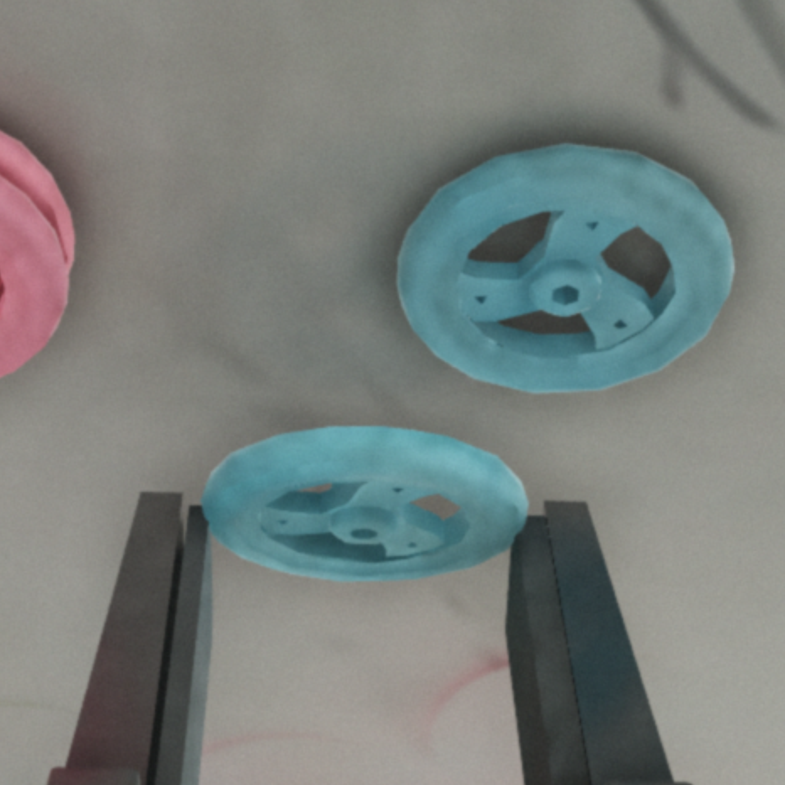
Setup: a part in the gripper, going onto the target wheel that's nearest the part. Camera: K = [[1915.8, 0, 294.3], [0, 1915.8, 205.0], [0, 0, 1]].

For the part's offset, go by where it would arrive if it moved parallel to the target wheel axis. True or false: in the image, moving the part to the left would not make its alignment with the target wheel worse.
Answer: False
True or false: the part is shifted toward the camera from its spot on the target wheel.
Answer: False
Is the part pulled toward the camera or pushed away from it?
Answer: pushed
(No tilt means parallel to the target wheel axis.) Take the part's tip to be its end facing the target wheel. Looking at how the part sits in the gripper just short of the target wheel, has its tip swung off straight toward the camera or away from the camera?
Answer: Its tip has swung 14.1° toward the camera.
